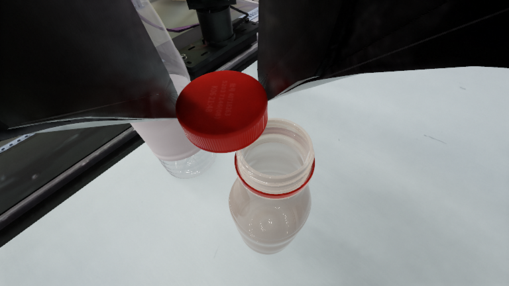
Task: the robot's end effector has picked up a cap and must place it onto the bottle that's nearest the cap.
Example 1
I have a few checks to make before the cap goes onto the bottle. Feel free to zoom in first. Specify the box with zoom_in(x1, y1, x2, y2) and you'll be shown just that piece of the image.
zoom_in(90, 30, 330, 270)
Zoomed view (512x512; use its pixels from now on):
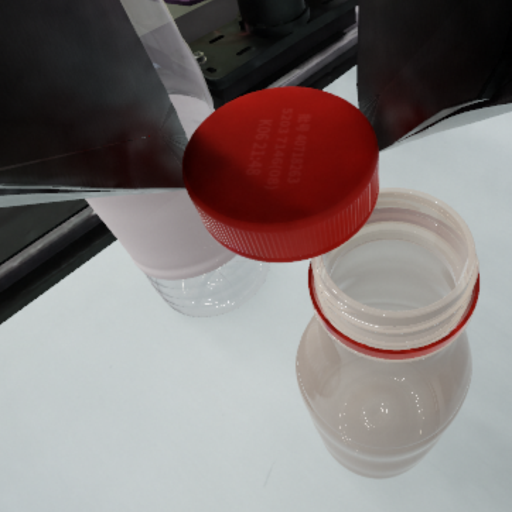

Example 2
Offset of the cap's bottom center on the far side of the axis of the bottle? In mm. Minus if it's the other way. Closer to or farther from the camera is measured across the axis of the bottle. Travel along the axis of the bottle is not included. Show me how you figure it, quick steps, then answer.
Bottom at x=289, y=185, bottle at x=394, y=244
Gap along the axis ≈ 6.2 mm
Pushed straight on, it lands at x=293, y=203
Its miss has a component of 50.9 px farther from the camera
Scale that way ≈ 3.46 px/mm
Offset = 50.9 / 3.46 = 14.7 mm
Final answer: 14.7

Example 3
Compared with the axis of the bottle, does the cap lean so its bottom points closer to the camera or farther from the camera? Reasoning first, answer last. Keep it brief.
If it were straight, the cap would be seen about 45° from end-on
It's seen about 42° from end-on
Its tail end leans 45 - 42 = 3° closer to the camera, so its bottom points farther from the camera
Final answer: Farther

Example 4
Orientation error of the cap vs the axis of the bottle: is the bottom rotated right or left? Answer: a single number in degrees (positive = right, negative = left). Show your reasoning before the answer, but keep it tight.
Bottom at x=289, y=185
10 mm back along its center line: x=281, y=153
If it were straight, that would be at x=281, y=151
The difference has a component of 0.3 px right
At about 4.94 px/mm, that's 0.3 / 4.94 = 0.1 mm
Its tail end leans asin(0.1 / 10) = 1° that way, so its bottom points left
Final answer: -1
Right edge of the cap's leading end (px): x=378, y=176
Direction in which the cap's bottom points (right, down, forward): [0.04, 0.54, 0.84]
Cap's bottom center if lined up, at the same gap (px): x=395, y=227
